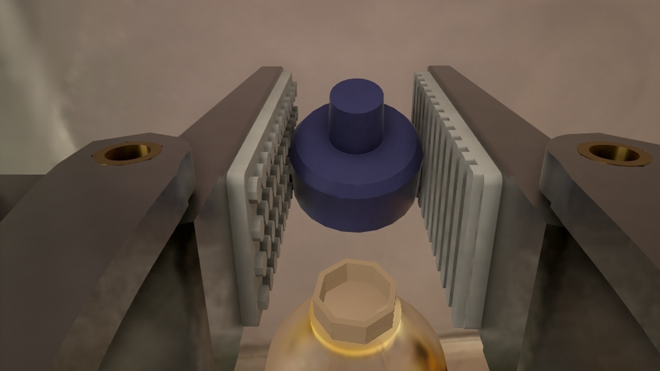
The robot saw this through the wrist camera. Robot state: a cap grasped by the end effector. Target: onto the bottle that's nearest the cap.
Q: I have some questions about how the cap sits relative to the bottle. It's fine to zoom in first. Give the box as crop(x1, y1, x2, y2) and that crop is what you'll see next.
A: crop(170, 1, 540, 371)
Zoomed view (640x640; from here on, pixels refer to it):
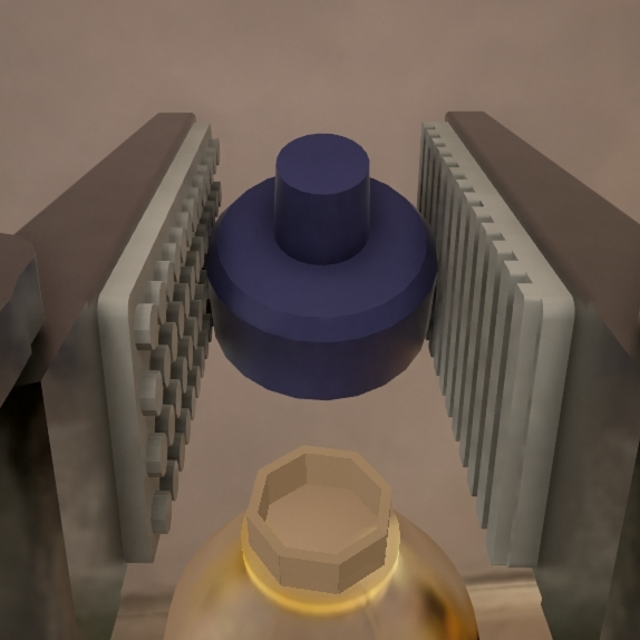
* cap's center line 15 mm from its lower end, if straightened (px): (319, 200)
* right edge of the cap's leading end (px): (428, 311)
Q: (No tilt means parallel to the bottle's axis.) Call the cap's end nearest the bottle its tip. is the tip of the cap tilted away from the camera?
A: yes
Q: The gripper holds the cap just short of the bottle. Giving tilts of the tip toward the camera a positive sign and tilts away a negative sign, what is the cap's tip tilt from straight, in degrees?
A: -10°
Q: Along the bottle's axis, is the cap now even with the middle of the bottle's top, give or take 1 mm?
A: no
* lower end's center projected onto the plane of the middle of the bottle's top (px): (320, 470)
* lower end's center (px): (319, 310)
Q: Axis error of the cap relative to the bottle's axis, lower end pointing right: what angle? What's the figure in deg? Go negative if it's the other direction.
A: -1
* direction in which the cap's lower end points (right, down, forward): [0.03, 0.64, 0.77]
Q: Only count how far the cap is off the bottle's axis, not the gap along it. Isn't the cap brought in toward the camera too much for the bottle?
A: No
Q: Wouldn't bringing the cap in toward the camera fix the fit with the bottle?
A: Yes
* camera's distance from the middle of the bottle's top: 11.6 cm
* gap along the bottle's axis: 28.8 mm
